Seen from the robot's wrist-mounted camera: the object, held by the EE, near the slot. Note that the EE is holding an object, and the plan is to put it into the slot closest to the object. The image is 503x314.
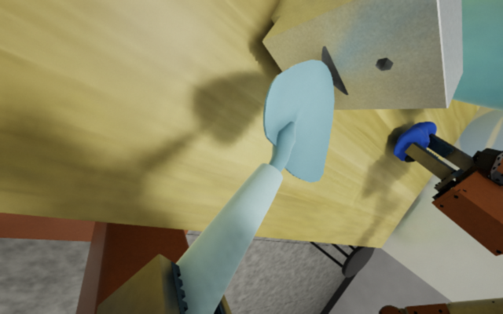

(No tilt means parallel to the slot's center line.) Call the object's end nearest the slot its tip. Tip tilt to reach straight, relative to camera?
17.1° toward the camera.
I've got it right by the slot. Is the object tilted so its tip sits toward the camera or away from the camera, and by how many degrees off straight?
Tip away from the camera, 17.1°
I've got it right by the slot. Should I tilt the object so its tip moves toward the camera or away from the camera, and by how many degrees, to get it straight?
Tip toward the camera, 17.1°
